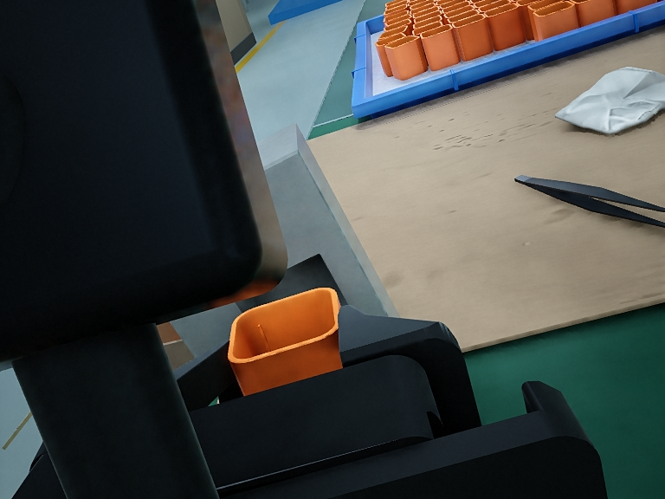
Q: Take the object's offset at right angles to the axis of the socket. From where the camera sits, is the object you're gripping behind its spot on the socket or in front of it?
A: In front
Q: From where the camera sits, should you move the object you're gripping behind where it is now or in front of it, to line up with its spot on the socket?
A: Behind
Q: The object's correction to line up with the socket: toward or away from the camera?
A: Away
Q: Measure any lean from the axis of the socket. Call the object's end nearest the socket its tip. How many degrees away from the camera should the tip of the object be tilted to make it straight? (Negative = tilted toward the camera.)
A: -4.2°
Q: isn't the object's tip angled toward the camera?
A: no
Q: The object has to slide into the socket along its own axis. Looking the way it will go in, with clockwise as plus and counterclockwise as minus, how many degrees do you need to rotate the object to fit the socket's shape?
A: -9.7°
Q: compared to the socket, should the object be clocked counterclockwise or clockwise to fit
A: counterclockwise
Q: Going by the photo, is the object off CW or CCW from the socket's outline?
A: It's off 9.7° CW.
